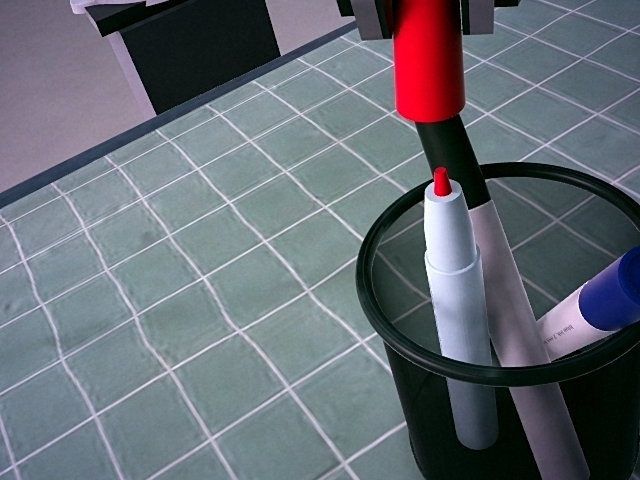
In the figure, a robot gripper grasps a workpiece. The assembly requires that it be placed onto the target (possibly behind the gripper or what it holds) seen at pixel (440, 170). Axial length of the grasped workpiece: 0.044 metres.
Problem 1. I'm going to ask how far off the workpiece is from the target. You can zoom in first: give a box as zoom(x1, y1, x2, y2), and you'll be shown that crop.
zoom(320, 0, 560, 240)
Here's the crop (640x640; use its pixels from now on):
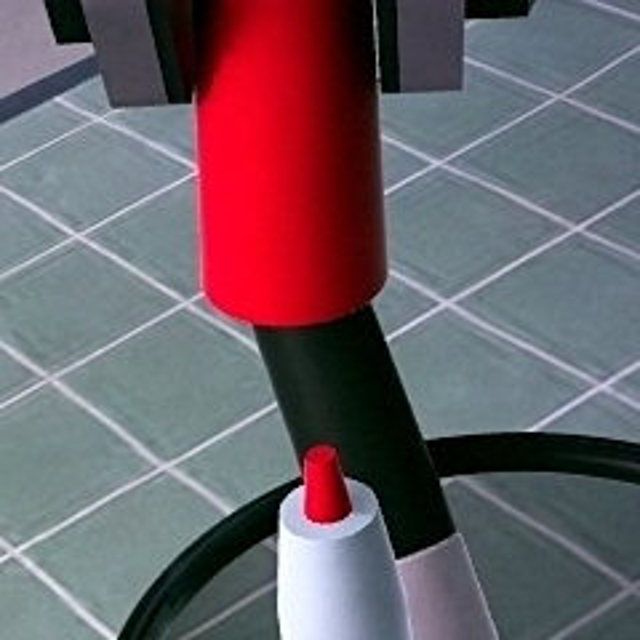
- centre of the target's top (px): (320, 454)
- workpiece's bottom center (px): (294, 276)
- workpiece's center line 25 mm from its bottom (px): (282, 18)
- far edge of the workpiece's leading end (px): (287, 230)
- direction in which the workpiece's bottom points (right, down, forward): [0.14, 0.75, 0.65]
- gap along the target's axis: 21 mm
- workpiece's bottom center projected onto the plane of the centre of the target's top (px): (319, 455)
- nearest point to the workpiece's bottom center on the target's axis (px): (294, 276)
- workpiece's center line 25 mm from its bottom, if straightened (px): (258, 26)

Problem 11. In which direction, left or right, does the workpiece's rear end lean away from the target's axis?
right

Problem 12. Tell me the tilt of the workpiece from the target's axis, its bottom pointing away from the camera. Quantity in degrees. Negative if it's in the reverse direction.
-1.5
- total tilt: 5.0 degrees
